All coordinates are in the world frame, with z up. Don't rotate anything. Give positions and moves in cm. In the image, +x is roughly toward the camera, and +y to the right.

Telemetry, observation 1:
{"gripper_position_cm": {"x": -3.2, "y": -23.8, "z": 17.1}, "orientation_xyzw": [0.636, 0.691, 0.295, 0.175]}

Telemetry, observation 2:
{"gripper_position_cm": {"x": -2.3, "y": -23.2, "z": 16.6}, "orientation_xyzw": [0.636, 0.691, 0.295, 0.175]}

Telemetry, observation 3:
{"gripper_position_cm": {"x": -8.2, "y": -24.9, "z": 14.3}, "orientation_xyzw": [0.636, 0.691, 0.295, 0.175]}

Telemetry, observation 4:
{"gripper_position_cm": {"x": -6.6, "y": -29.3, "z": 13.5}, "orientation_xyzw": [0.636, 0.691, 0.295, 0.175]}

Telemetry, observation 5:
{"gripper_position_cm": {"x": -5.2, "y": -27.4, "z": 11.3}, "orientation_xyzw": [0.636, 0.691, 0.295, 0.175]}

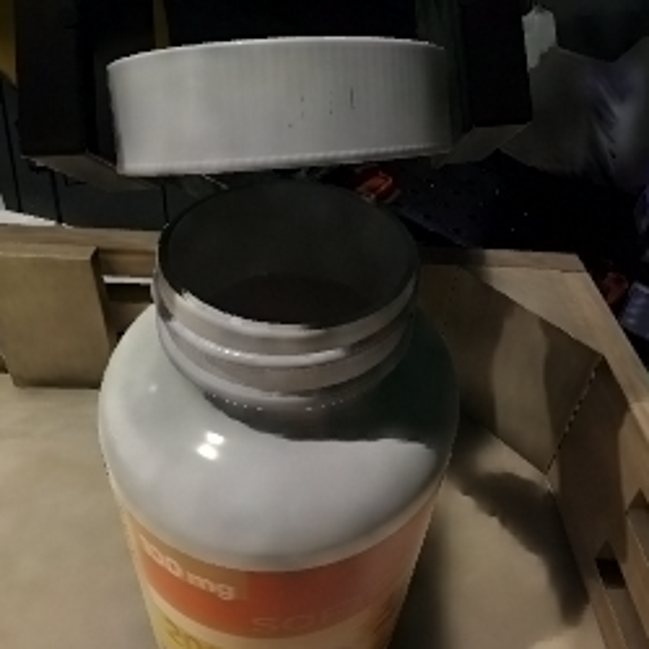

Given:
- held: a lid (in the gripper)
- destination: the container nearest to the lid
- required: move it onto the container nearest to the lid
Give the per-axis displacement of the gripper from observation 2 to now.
{"x": -2.9, "y": -4.2, "z": -5.3}
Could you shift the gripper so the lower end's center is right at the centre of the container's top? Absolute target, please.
{"x": -5.2, "y": -27.4, "z": 10.0}
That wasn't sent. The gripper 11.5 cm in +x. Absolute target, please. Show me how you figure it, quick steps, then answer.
Now at {"x": -5.2, "y": -27.4, "z": 11.3}
Move by {"x": 11.5, "y": 0.0, "z": 0.0}
x: -5.2 + 11.5 = 6.3
y: -27.4 + 0.0 = -27.4
z: 11.3 + 0.0 = 11.3
Answer: {"x": 6.3, "y": -27.4, "z": 11.3}
